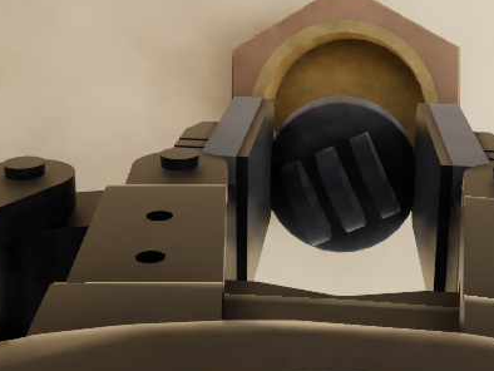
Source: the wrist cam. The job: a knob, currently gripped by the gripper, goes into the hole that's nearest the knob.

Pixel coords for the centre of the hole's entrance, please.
(342, 113)
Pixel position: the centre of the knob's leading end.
(341, 167)
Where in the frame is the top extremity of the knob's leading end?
(340, 94)
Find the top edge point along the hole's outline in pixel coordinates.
(342, 31)
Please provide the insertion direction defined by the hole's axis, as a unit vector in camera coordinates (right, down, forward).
[0.18, 0.05, 0.98]
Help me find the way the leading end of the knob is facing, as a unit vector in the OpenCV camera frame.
[0.10, -0.17, 0.98]
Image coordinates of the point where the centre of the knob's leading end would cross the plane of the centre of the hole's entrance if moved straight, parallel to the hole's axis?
(343, 166)
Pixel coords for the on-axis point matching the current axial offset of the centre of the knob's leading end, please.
(340, 113)
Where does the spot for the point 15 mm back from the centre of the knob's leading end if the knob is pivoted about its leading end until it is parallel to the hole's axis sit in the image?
(332, 171)
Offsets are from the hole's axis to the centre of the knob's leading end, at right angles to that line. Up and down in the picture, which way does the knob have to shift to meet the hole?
Up
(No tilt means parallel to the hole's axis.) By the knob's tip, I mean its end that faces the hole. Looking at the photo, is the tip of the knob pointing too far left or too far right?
It's pointing too far left.
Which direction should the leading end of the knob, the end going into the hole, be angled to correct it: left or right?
right
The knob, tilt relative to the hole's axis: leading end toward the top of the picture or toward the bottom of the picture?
up
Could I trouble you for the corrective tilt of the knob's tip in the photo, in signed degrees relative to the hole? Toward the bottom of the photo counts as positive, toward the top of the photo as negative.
+12.4°
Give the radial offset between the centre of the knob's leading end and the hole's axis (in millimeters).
10
